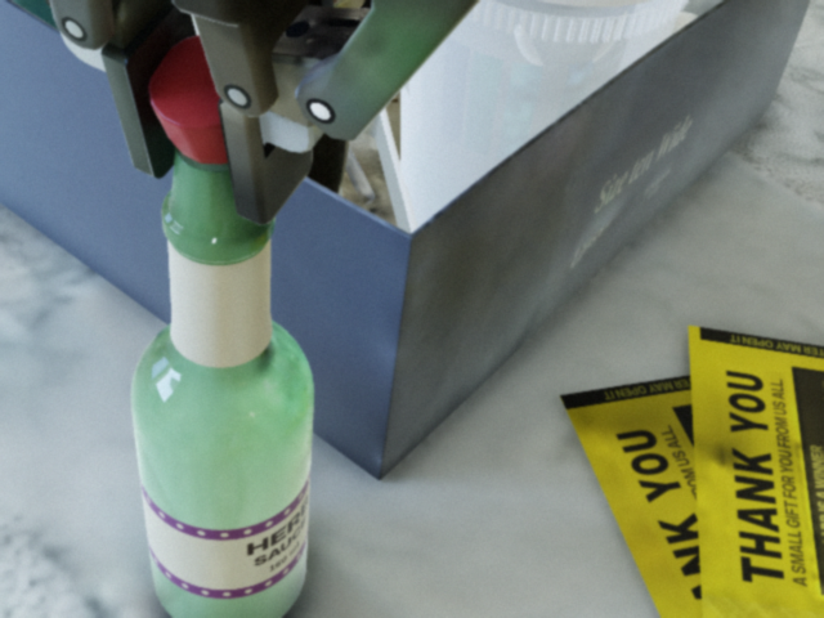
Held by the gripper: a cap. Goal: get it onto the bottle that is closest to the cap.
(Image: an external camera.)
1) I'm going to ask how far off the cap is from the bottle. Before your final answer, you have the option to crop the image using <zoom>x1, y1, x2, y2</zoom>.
<zoom>110, 10, 290, 190</zoom>
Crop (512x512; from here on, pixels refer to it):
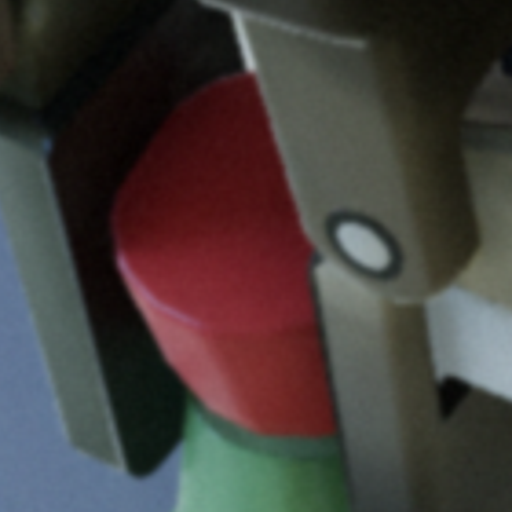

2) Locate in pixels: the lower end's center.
(319, 306)

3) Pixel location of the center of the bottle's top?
(305, 385)

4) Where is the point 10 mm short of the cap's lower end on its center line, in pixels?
(287, 231)

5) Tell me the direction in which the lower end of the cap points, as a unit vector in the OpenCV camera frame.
[0.09, 0.40, 0.91]

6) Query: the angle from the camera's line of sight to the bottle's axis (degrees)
52 deg

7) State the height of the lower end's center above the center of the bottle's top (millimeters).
6.2 mm

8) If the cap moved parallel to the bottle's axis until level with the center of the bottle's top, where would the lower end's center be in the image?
(321, 372)

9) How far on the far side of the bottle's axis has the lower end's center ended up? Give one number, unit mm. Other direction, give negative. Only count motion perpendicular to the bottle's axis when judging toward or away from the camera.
1.6

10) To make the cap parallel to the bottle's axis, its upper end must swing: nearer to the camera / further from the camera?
further

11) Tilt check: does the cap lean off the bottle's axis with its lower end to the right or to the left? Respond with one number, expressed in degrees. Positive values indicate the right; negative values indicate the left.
13

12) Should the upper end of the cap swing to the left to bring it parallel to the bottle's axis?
no

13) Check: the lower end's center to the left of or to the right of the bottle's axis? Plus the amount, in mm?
right, 1.2 mm

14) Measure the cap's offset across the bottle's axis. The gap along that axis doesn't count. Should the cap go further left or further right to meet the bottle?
left

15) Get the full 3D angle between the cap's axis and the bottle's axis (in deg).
23 deg
